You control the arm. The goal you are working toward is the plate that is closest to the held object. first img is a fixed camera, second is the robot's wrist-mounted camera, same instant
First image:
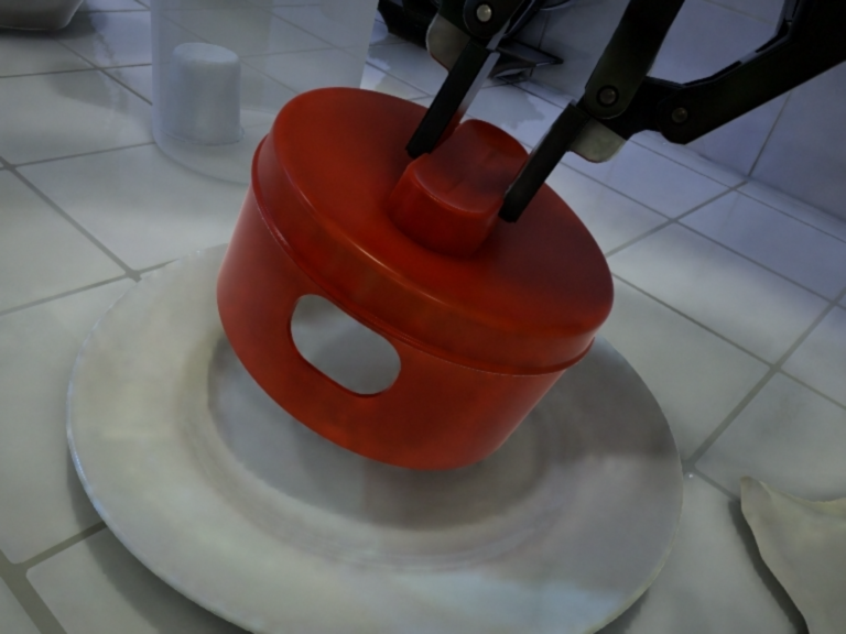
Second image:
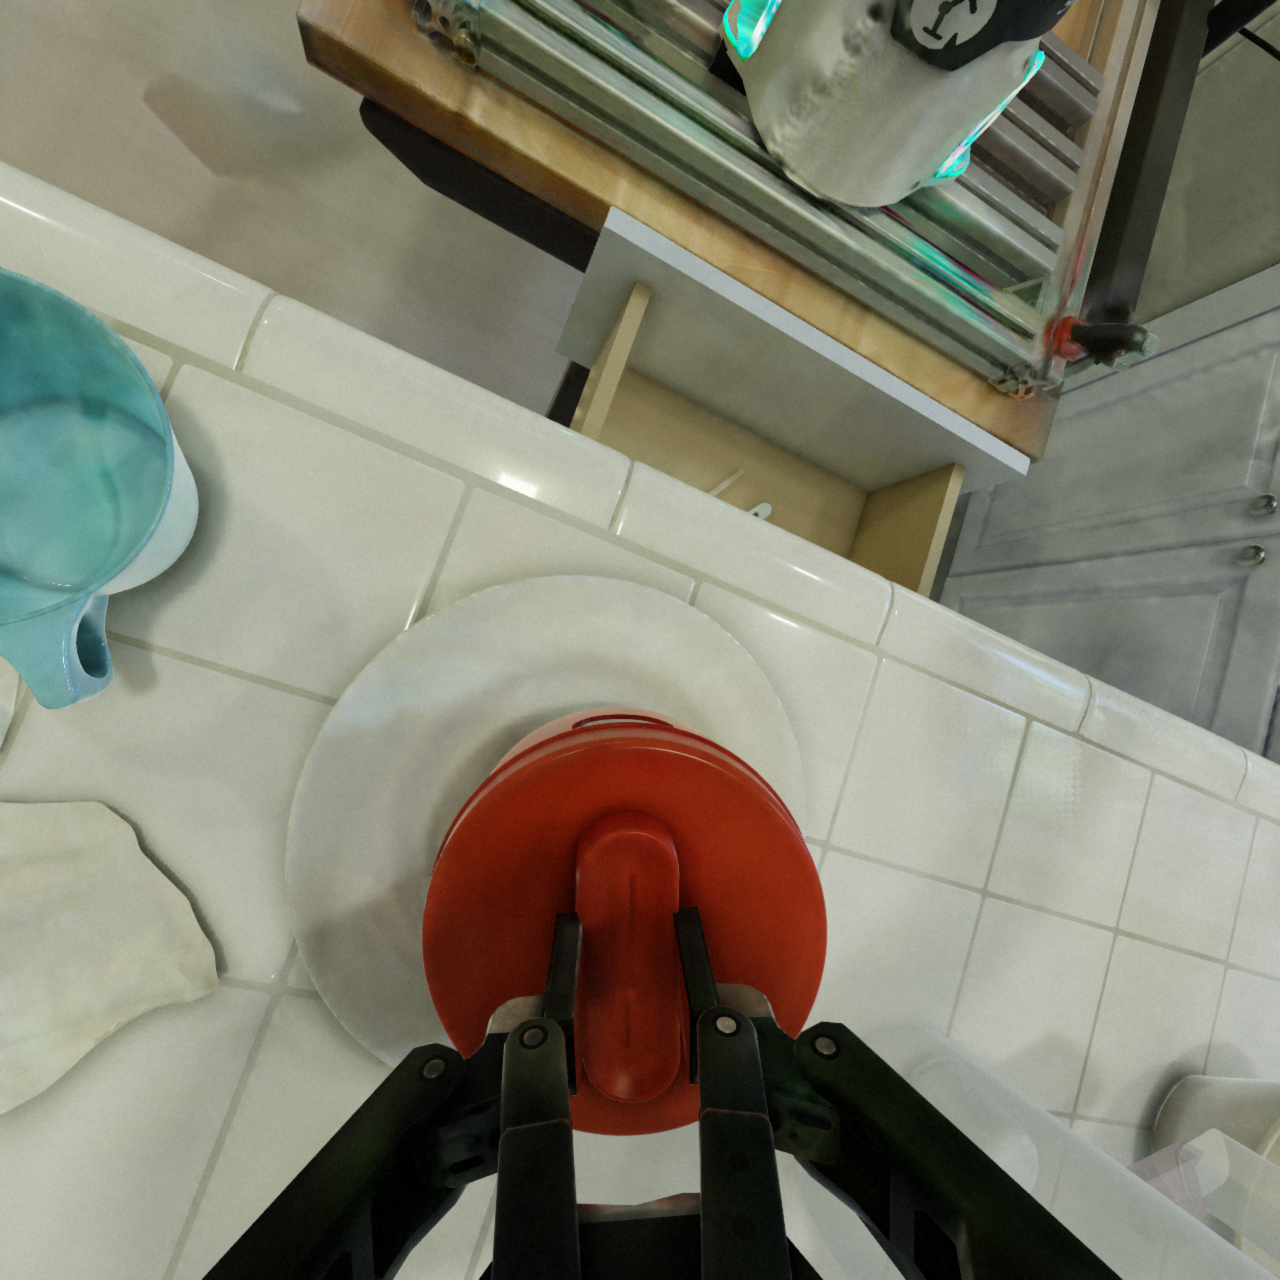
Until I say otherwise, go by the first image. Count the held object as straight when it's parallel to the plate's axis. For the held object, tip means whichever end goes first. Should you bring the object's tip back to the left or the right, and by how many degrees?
The right, 14°
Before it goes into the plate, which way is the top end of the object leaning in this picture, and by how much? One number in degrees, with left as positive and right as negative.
-14°
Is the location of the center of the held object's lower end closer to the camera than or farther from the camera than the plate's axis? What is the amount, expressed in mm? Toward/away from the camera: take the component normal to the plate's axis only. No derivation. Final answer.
farther, 9.2 mm
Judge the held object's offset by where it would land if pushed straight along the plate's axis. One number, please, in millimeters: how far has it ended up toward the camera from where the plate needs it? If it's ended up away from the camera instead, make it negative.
-9.2 mm
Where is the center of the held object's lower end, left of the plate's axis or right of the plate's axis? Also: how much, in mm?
left, 7.5 mm
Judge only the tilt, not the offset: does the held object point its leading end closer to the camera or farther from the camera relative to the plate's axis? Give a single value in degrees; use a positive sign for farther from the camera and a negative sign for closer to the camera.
1
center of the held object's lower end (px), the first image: (378, 332)
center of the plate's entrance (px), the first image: (387, 383)
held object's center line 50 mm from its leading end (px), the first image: (443, 223)
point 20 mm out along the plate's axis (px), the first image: (398, 339)
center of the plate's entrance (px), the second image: (585, 832)
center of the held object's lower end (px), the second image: (618, 858)
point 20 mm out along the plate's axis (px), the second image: (597, 848)
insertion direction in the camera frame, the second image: [-0.31, 0.00, 0.95]
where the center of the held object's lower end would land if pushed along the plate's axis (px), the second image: (609, 847)
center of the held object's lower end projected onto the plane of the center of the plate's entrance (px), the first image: (371, 363)
